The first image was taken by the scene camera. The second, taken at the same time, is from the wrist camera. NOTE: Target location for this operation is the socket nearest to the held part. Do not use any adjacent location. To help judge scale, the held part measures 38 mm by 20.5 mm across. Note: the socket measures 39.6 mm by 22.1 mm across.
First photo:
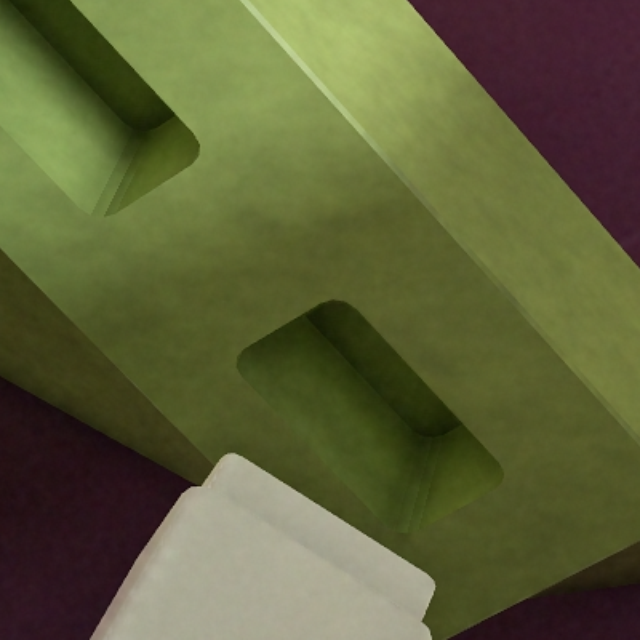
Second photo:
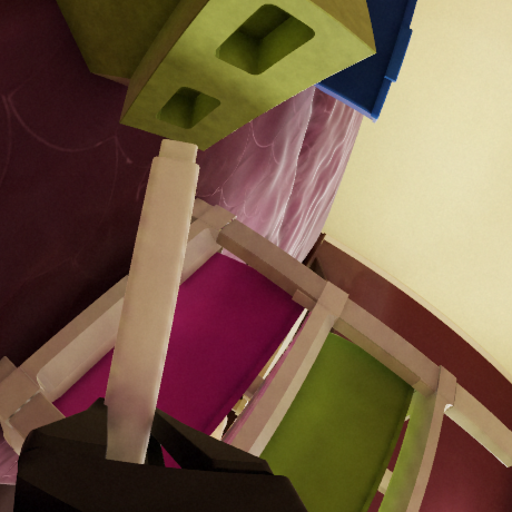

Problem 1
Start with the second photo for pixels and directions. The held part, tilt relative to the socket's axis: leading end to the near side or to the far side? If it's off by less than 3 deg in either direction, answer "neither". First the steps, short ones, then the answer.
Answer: If it were straight, the held part would be seen about 66° from end-on
It's seen about 60° from end-on
Its back end leans 66 - 60 = 6° to the near side, so its leading end points to the far side
Answer: Far side
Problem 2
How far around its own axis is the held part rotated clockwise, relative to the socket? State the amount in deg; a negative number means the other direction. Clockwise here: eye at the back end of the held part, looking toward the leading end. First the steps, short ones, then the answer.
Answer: Across its leading end, its midline runs from (161, 156) to (194, 162)
Matched to the socket, that would run from (162, 154) to (192, 165)
So it's rolled about 21° counterclockwise
Answer: -21
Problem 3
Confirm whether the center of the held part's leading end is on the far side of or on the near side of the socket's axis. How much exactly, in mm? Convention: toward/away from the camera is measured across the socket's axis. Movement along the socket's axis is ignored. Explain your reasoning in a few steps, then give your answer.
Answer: The second photo: leading end at (177, 159), socket at (186, 109)
The first photo: leading end at (307, 553), socket at (370, 419)
Let g be the gap along the axis, d the offset away from the second photo's camera, and s the offset to the right in the second photo
s ≈ 0.4 mm
In the second photo it looks 25.5 mm out along the axis: 0.84 g + 0.54 d = 25.5
In the first photo it looks -2.9 mm across the axis (right is positive): 0.96 d + 0.29 s = -2.9
Solving: g = 32.4 mm, d = -3.1 mm
Answer: 3.1 mm to the near side
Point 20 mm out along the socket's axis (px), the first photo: (343, 508)
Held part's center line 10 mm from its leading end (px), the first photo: (284, 598)
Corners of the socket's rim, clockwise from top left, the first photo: (225, 359), (340, 291), (514, 479), (399, 540)
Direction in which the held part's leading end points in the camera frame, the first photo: [0.23, -0.48, 0.85]
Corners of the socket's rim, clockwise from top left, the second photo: (182, 84), (223, 102), (188, 130), (153, 117)
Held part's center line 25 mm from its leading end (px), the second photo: (169, 204)
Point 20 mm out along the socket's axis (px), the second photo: (180, 141)
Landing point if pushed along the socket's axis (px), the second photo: (187, 106)
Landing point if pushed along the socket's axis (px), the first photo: (353, 407)
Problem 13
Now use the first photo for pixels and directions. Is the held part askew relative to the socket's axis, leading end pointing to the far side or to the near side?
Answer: Far side
